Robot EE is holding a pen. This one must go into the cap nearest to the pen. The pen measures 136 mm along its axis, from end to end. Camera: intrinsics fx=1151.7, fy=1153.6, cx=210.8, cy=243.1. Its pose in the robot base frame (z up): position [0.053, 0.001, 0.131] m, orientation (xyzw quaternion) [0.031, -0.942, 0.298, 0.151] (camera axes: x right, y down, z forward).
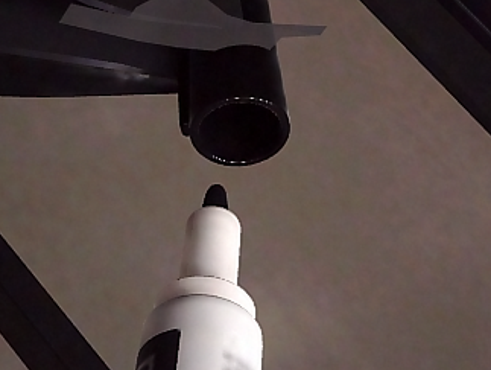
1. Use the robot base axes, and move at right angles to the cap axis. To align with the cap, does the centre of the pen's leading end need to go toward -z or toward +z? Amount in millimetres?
3.9 mm +z
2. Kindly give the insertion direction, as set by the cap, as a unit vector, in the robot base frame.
[0.00, -1.00, -0.06]
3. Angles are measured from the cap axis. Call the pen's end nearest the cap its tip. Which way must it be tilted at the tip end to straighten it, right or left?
left
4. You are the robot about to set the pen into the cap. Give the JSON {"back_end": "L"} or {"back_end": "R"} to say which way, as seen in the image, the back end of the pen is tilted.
{"back_end": "L"}
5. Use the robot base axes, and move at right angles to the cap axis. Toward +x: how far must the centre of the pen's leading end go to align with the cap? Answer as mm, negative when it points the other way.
-2.5
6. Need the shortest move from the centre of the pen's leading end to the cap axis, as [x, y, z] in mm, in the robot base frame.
[-2.5, -0.2, 3.9]
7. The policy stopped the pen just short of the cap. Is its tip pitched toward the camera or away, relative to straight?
Its tip is pitched away from the camera.
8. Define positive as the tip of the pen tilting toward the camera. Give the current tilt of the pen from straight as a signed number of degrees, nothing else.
-6.8
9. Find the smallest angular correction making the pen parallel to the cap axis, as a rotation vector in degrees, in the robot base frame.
[-4, 0, 9]
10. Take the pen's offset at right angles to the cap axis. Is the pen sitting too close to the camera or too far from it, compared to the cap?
Too far
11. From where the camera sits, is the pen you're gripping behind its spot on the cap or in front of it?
Behind
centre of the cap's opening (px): [240, 133]
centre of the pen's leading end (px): [217, 186]
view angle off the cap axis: 46.7°
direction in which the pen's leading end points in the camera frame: [0.07, -0.71, 0.70]
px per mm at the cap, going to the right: 7.1
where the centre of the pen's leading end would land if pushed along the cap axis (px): [214, 148]
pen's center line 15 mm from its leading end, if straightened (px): [223, 273]
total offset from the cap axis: 4.6 mm
